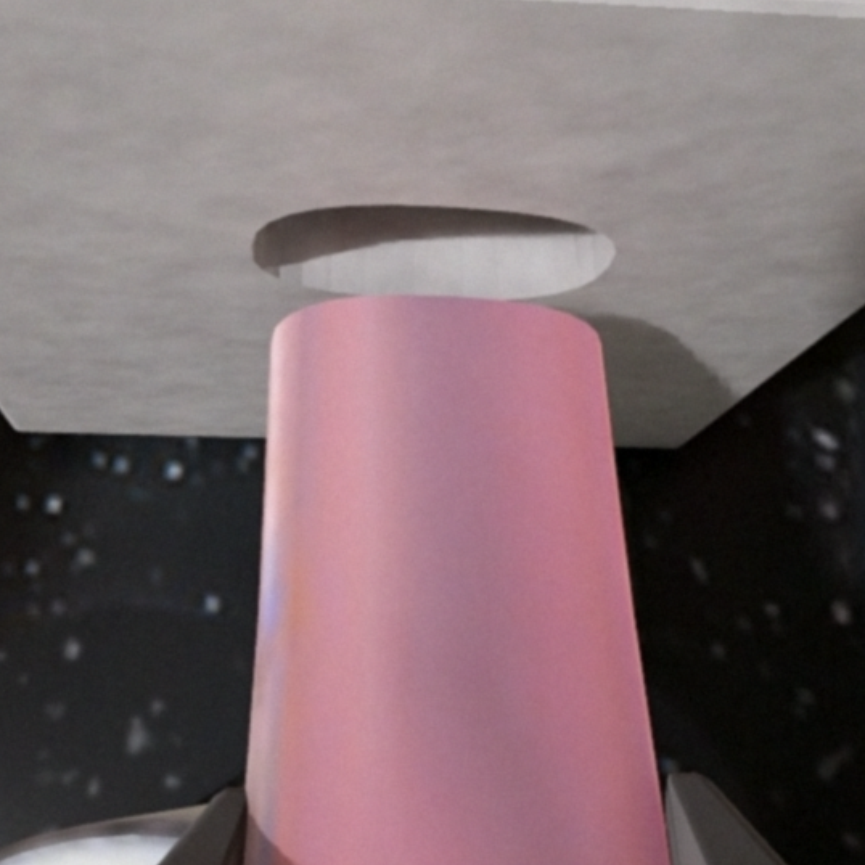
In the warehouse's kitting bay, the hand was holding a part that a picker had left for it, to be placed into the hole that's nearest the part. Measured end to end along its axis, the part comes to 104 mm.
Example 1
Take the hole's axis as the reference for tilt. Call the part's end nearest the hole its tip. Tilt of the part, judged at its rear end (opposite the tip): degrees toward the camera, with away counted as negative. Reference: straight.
11.3°
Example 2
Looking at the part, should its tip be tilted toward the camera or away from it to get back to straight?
toward
